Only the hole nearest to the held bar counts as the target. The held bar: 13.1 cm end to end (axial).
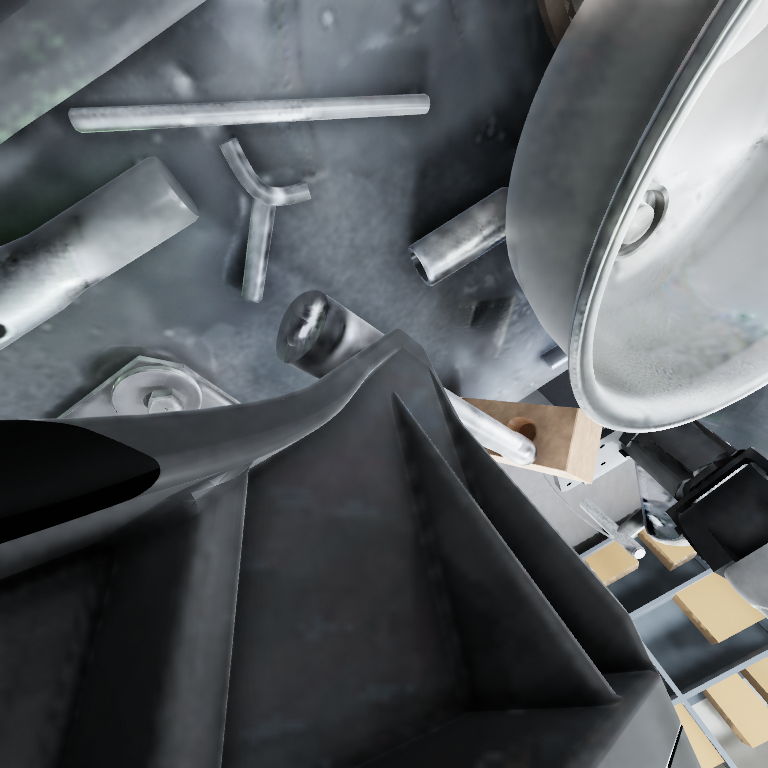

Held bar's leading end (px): (522, 450)
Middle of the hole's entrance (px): (520, 431)
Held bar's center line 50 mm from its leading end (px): (472, 422)
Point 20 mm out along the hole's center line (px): (500, 419)
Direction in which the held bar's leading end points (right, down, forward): [0.64, 0.34, 0.69]
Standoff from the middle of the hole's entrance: 2.9 mm
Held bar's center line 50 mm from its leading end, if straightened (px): (462, 422)
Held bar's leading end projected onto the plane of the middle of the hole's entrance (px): (525, 452)

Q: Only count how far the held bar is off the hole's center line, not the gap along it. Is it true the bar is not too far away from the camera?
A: Yes

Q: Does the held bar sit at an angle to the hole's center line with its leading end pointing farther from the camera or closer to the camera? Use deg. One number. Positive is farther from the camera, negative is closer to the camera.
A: 5
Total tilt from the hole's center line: 5°
